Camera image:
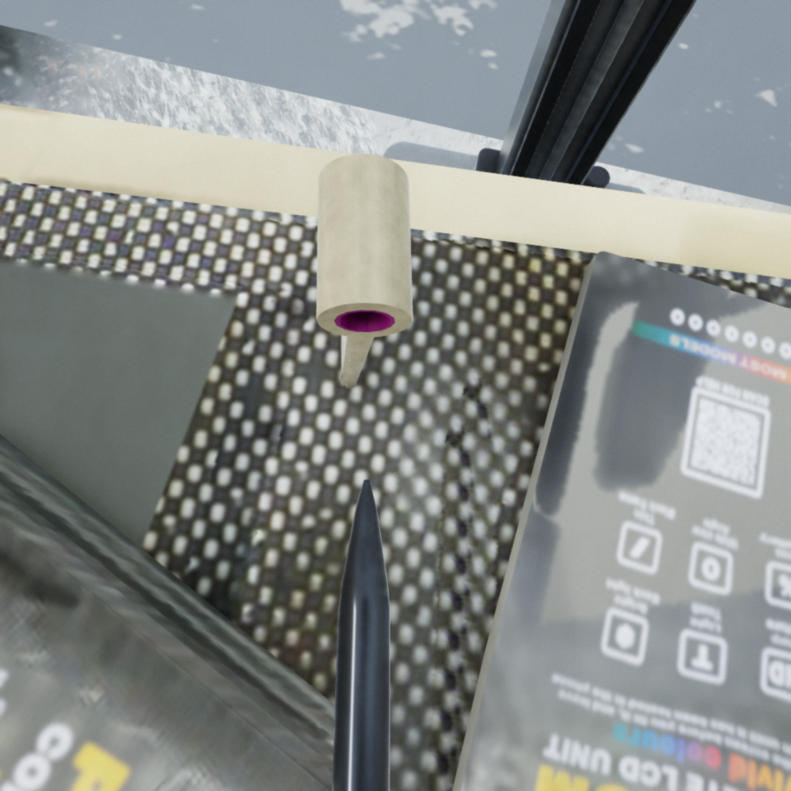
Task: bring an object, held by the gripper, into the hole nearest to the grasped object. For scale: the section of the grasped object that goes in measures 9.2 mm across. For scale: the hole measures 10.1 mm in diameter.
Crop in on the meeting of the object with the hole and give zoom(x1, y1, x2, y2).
zoom(160, 280, 590, 710)
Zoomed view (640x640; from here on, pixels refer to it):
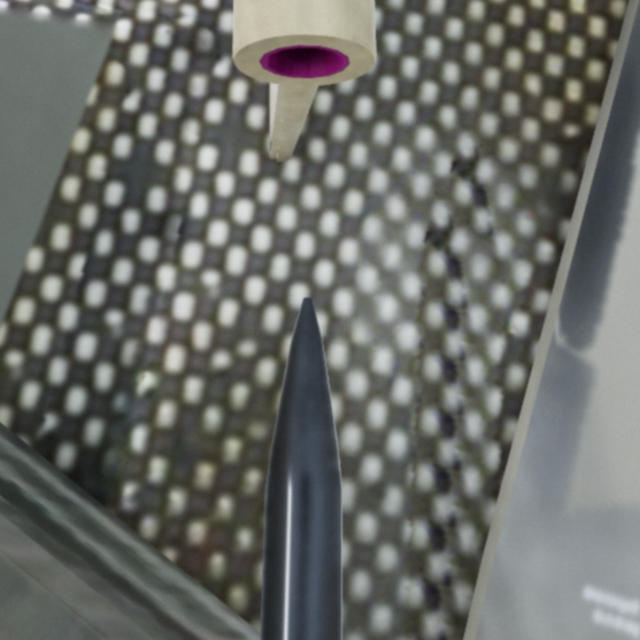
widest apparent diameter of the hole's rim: 79 px
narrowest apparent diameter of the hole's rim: 28 px
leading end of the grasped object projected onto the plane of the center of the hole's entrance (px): (305,79)
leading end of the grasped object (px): (307,298)
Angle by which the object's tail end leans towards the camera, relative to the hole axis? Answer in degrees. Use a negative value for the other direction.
6
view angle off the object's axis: 81°
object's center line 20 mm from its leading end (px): (304,465)
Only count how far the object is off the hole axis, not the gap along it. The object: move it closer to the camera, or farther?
Closer
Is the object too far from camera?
Yes
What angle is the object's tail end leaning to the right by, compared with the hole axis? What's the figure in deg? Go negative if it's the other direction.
-2
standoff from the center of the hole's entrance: 30 mm
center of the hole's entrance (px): (304,62)
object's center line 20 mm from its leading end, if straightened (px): (309,463)
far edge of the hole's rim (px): (305,76)
